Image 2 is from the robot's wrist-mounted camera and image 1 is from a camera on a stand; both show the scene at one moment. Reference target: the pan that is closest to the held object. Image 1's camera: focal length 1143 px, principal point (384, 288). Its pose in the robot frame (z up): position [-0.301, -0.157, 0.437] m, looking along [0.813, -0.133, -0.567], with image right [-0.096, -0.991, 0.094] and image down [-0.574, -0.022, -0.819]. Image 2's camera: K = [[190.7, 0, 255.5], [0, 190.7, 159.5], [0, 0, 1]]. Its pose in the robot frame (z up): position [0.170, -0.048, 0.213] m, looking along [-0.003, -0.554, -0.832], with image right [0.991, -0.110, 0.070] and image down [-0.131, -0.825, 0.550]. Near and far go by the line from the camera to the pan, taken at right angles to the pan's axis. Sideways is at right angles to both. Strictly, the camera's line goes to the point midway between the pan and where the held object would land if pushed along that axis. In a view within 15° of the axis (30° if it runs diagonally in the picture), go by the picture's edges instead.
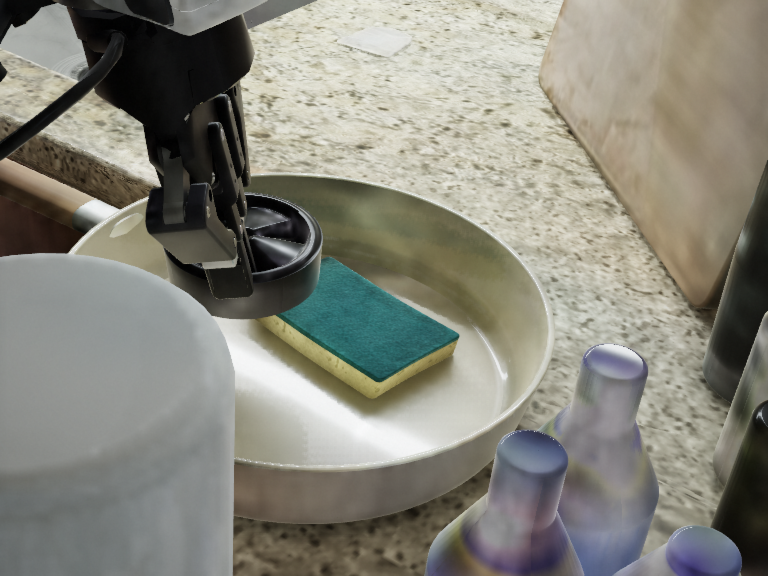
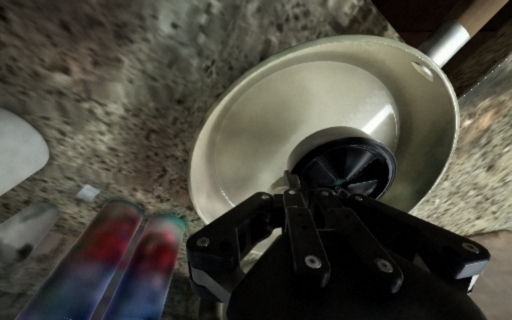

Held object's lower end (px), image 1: (244, 272)
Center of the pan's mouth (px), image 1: (306, 295)
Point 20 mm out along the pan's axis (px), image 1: (308, 266)
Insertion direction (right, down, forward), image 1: [-0.09, 0.82, 0.57]
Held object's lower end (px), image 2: (330, 166)
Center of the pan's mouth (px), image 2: (319, 187)
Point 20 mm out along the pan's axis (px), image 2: (325, 200)
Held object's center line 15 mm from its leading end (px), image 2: (337, 175)
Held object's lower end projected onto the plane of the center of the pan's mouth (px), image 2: (326, 160)
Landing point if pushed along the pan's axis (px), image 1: (243, 288)
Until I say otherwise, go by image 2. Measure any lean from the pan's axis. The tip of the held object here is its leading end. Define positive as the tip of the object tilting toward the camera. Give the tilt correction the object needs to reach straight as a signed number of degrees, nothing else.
2
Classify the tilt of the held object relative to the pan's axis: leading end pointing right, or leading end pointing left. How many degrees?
0°
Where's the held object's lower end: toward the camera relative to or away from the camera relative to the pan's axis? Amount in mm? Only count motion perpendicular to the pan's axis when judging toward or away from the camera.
Toward, 29.8 mm
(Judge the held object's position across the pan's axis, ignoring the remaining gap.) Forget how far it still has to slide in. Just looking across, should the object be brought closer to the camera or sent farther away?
farther away
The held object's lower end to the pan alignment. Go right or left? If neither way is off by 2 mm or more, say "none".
Left
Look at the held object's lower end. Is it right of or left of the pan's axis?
Right
